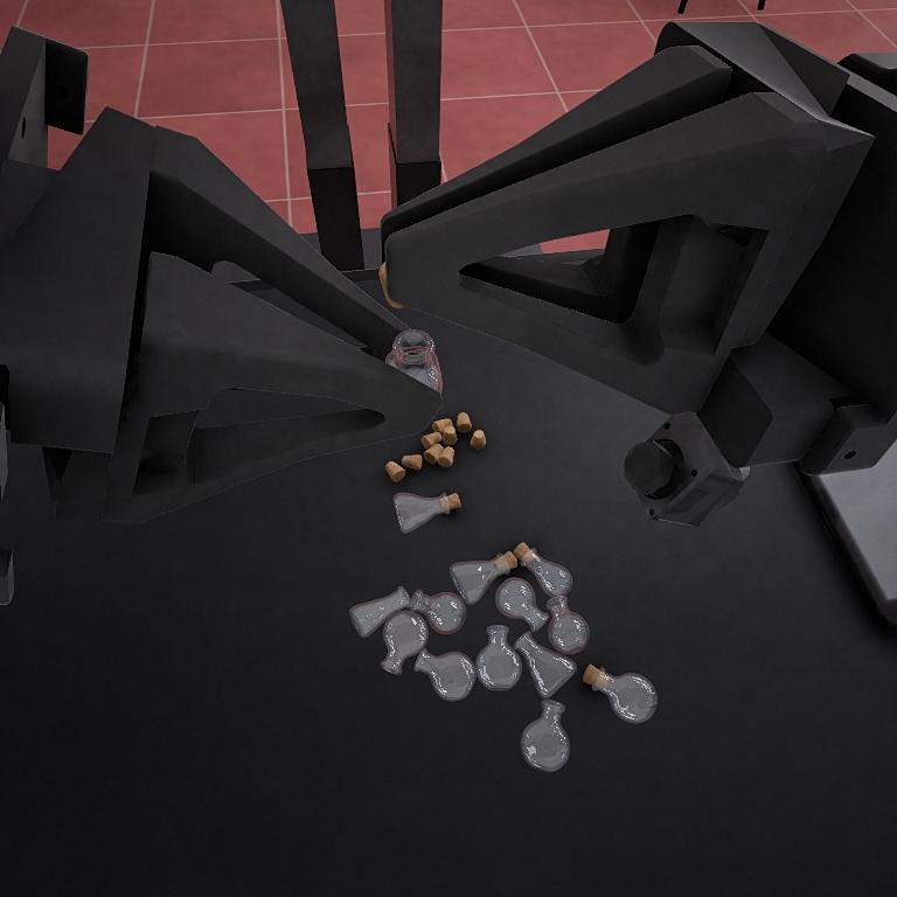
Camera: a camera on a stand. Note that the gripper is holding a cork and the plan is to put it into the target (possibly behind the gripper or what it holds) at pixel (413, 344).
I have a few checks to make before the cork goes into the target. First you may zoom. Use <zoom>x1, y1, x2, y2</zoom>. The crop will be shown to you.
<zoom>360, 260, 480, 380</zoom>
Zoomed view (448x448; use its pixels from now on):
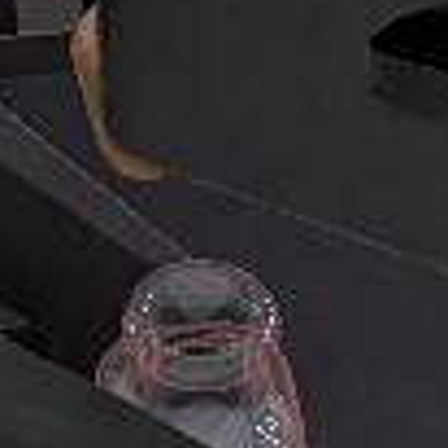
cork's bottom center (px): (145, 153)
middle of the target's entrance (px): (202, 314)
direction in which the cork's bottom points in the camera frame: [-0.03, 0.53, 0.85]
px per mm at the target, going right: 15.0
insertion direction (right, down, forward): [-0.03, 0.53, 0.85]
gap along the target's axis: 12.6 mm
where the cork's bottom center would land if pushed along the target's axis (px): (151, 291)
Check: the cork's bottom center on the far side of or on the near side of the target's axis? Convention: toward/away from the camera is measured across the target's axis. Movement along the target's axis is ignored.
far side
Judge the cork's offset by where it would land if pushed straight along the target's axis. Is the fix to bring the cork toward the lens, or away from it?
Toward the lens, 2.1 mm.
